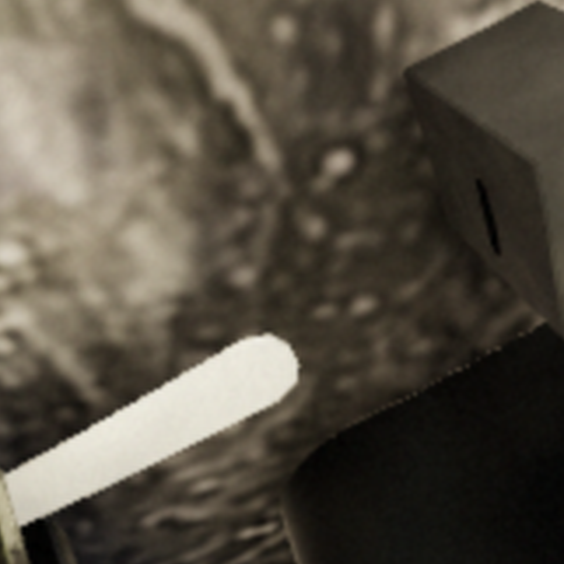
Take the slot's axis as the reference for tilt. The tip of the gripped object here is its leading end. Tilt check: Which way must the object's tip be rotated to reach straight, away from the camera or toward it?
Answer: The tip must be rotated 5° away from the camera.
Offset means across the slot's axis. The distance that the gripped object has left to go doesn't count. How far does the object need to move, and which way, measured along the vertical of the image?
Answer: 3 mm toward the top
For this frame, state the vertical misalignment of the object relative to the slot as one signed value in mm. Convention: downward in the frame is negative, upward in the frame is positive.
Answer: -3 mm
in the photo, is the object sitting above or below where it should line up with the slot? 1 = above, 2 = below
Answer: 2
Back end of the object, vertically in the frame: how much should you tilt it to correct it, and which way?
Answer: 3°, up
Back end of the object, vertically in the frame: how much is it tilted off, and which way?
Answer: 3°, down
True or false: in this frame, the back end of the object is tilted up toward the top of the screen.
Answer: False
